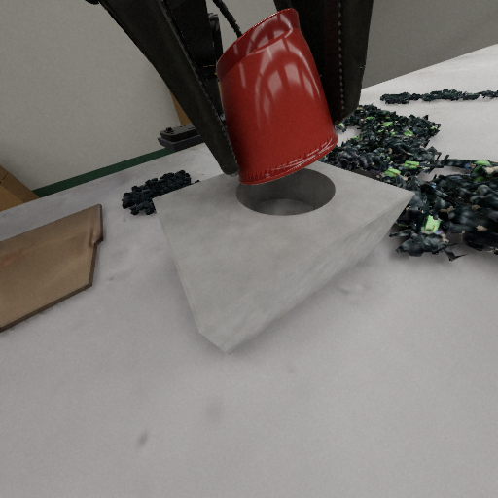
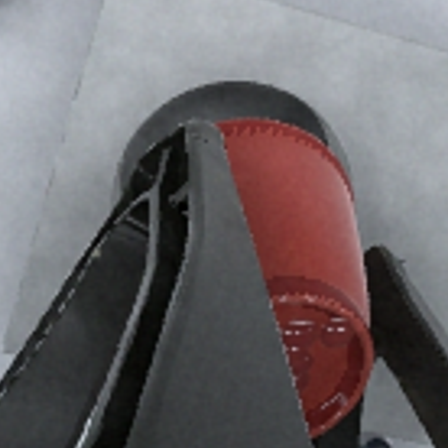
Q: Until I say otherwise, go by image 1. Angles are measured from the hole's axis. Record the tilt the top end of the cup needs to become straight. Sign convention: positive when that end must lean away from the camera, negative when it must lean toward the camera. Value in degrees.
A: -6°

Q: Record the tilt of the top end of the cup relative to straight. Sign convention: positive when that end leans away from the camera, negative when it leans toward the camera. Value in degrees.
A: 6°

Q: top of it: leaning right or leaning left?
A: left

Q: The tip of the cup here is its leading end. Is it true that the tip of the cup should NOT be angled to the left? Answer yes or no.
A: no

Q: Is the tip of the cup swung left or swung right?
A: It's swung right.
